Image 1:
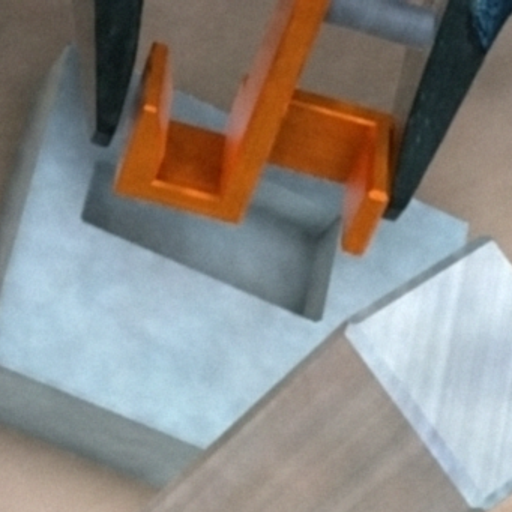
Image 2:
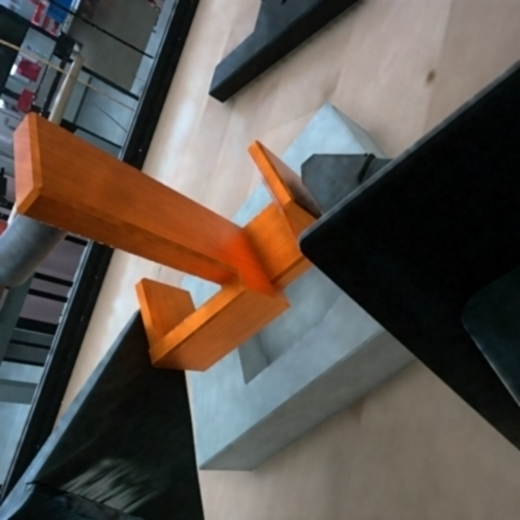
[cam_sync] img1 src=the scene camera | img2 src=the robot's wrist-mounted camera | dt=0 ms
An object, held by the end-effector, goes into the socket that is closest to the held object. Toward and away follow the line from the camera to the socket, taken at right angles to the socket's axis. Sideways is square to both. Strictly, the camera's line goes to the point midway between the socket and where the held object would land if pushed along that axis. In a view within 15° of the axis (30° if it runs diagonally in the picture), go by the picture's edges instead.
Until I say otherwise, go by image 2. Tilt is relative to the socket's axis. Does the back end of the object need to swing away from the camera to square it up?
Yes

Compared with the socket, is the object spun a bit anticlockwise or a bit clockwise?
anticlockwise

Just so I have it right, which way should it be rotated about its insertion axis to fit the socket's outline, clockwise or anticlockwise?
Clockwise
